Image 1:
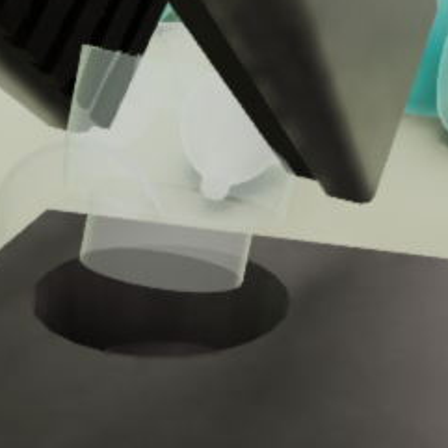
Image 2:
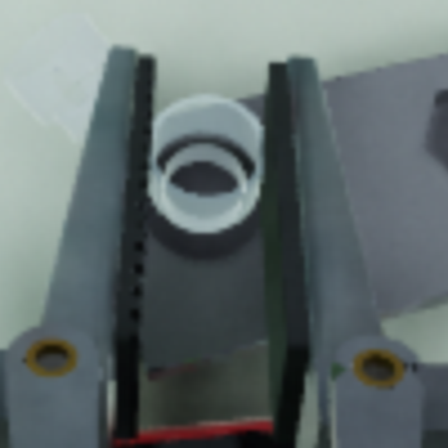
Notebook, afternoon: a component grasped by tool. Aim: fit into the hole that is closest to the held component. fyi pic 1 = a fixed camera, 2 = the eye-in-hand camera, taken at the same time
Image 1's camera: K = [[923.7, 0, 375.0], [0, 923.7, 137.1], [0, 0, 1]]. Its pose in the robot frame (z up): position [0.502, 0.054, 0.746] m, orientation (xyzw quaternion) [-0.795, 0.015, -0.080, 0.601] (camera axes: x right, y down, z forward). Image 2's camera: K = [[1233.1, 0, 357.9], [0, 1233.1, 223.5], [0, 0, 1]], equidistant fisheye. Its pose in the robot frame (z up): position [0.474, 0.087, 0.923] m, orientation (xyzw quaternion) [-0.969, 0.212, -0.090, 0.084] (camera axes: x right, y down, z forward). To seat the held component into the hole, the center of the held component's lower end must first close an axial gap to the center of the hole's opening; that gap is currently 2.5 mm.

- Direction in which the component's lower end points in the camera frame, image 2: [-0.15, 0.42, 0.89]
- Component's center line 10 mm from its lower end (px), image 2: (205, 170)
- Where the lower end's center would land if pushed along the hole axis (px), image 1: (161, 294)
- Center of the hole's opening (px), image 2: (203, 198)
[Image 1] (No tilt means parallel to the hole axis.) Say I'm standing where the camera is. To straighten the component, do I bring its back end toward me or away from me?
Toward
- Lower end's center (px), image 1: (162, 268)
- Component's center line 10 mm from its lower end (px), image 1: (183, 157)
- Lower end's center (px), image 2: (202, 196)
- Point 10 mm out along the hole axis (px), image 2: (204, 185)
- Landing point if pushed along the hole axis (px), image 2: (202, 199)
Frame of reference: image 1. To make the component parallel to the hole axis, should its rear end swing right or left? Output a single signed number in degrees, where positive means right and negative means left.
-8
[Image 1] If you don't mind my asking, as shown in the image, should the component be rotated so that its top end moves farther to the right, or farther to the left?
Its top end should move 8° farther to the left.
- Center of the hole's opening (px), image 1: (164, 293)
